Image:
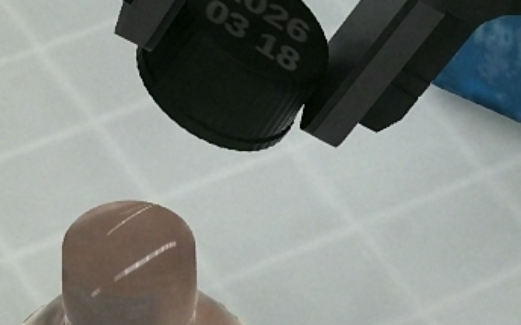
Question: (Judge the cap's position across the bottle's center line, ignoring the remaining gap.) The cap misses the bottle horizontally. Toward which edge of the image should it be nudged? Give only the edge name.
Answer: left
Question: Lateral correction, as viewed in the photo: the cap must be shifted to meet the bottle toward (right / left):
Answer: Left
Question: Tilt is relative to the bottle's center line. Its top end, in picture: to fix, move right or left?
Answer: left
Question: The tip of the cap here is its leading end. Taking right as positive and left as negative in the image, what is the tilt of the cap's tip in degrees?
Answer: -27°
